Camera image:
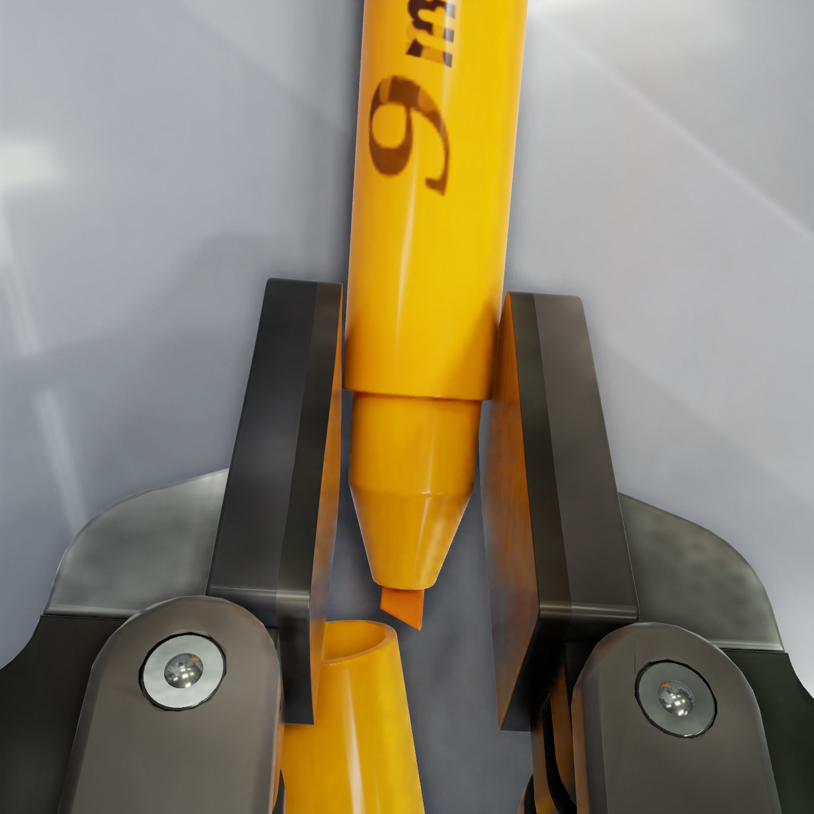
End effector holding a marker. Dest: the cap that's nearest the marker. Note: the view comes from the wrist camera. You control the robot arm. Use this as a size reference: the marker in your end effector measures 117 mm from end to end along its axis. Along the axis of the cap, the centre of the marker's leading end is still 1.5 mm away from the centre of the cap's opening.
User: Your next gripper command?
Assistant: Tilt the marker's back end 10° to the left, pivoting on its leading end. Shift the marker 8.9 mm to the left and 3.5 mm away from the viewer. Then slide it straight in.

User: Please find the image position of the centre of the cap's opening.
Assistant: (327, 640)

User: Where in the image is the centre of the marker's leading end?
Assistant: (405, 627)

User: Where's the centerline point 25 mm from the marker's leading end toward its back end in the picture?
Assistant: (421, 404)

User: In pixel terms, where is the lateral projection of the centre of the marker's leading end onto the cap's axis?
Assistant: (326, 628)

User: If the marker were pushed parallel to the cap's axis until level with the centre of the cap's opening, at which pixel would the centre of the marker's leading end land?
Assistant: (406, 639)

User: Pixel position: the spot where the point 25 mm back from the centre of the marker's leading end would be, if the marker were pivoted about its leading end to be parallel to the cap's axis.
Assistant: (381, 404)
